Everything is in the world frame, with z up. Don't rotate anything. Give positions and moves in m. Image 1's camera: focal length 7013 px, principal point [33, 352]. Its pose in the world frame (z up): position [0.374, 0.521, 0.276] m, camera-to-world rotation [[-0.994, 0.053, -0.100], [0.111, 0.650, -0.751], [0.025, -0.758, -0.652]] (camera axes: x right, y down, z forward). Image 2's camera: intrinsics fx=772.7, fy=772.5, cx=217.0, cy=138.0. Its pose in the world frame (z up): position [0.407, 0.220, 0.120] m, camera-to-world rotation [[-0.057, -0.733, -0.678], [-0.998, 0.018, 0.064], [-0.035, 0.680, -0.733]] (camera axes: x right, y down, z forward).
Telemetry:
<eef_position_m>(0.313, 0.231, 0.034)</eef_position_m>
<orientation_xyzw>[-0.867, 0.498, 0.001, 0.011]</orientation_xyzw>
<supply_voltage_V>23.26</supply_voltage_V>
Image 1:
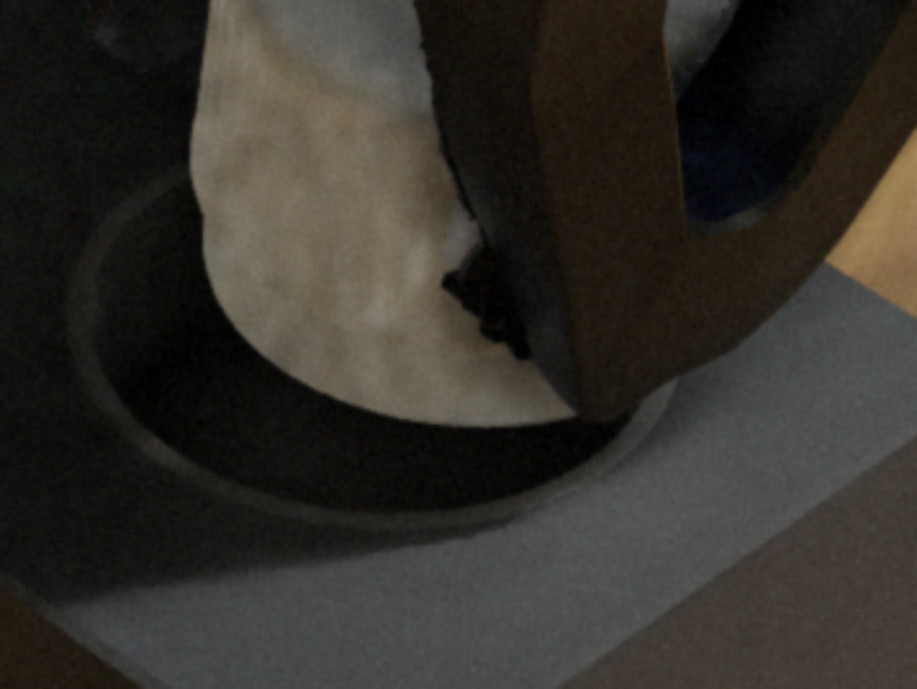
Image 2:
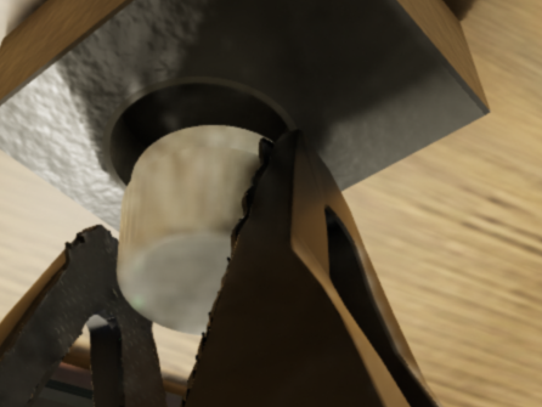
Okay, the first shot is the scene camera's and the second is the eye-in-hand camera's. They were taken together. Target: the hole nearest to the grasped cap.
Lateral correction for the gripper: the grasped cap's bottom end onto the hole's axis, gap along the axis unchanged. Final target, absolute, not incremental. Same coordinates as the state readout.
(0.318, 0.233, 0.034)

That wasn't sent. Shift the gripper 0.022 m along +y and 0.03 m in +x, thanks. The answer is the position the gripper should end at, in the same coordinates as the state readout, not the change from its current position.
(0.343, 0.253, 0.034)
